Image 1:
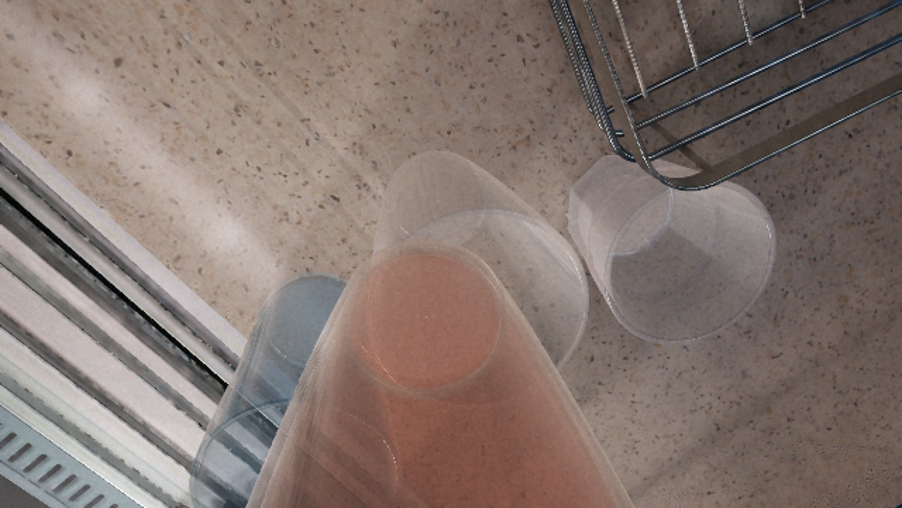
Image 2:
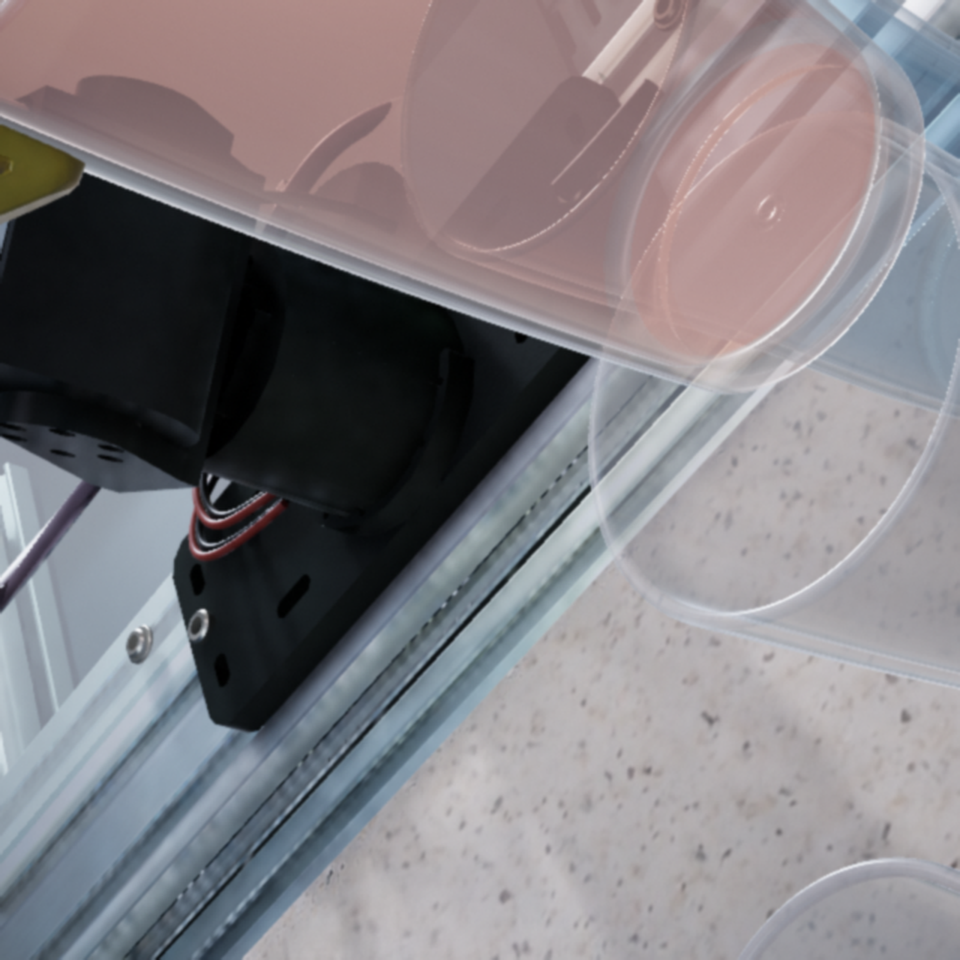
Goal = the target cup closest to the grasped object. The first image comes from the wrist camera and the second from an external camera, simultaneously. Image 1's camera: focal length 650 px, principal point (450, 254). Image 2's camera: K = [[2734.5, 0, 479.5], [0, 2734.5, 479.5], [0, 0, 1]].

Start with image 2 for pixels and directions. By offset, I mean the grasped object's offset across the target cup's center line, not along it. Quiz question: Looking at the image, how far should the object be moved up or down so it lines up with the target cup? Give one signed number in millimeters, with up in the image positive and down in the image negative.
-21.5 mm
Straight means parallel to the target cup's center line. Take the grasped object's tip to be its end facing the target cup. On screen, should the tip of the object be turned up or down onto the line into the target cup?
up
